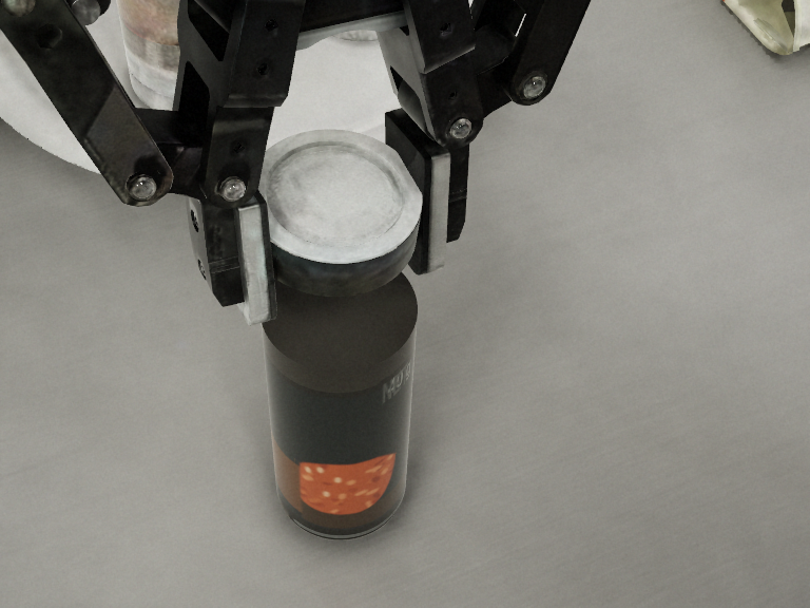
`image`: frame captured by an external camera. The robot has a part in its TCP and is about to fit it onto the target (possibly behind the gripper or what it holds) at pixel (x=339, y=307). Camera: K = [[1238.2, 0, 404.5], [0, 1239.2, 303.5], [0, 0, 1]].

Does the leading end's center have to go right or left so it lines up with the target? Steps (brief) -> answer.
Leading end at (331, 228), target at (339, 307)
Gap along the axis ≈ 29.4 mm
Pushed straight on, it lands at (333, 305)
Its miss has a component of 6.2 px left
Scale that way ≈ 3.94 px/mm
Offset = 6.2 / 3.94 = 1.6 mm
Answer: Right
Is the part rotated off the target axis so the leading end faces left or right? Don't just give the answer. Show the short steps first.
Leading end at (331, 228)
10 mm back along its center line: (334, 200)
If it were straight, that would be at (331, 199)
The difference has a component of 3.1 px right
At about 4.37 px/mm, that's 3.1 / 4.37 = 0.7 mm
Its upper end leans asin(0.7 / 10) = 4° that way, so its leading end points left
Answer: Left
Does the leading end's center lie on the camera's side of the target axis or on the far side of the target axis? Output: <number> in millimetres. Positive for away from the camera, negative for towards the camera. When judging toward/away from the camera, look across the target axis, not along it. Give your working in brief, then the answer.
Leading end at (331, 228), target at (339, 307)
Gap along the axis ≈ 29.4 mm
Pushed straight on, it lands at (333, 305)
Its miss has a component of 1.5 px away from the camera
Scale that way ≈ 3.1 px/mm
Offset = 1.5 / 3.1 = 0.5 mm
Answer: 0.5
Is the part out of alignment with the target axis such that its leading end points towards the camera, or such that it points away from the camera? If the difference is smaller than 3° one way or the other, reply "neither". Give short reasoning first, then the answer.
Leading end at (331, 228)
10 mm back along its center line: (334, 200)
If it were straight, that would be at (331, 199)
The difference has a component of 0.9 px towards the camera
At about 3.2 px/mm, that's 0.9 / 3.2 = 0.3 mm
Its upper end leans asin(0.3 / 10) = 2° that way, so its leading end points away from the camera
Answer: neither
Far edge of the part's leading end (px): (331, 165)
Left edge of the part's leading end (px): (245, 225)
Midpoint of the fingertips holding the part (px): (333, 281)
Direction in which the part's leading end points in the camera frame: [-0.11, 0.60, 0.79]
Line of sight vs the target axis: 38°
